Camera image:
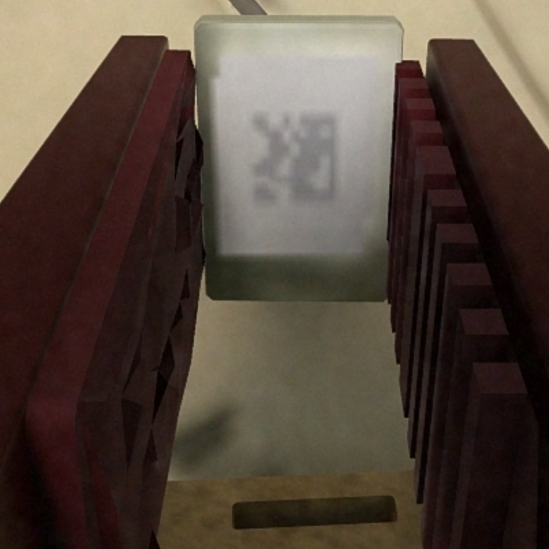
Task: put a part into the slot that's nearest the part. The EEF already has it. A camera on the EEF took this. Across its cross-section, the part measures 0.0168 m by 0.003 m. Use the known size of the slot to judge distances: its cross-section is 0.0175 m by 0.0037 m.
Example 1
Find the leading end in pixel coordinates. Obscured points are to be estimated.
(298, 296)

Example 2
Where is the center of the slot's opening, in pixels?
(314, 512)

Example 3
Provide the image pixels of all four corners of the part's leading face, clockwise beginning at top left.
(207, 289), (386, 288), (389, 304), (205, 305)

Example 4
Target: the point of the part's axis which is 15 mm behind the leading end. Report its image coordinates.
(299, 144)

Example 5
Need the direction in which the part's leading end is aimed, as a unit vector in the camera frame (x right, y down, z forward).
[-0.02, 0.91, 0.42]

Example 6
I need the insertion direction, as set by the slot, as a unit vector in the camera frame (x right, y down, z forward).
[-0.02, 0.87, 0.48]

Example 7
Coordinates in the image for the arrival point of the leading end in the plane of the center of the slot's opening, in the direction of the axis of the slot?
(297, 506)

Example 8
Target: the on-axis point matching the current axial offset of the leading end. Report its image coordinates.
(317, 301)

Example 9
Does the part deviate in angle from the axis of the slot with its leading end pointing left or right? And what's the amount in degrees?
0°

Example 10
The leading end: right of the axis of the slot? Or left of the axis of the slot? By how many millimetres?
2 mm left

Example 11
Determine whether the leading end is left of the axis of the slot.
Yes

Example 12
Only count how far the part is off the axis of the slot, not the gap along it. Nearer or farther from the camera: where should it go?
nearer

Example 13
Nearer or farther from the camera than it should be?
farther

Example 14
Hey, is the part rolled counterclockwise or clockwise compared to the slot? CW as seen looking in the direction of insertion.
Clockwise

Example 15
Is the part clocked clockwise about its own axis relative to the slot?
Yes

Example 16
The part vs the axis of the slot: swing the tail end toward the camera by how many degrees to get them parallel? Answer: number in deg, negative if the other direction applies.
4

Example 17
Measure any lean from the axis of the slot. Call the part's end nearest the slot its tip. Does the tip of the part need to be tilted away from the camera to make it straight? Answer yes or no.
yes
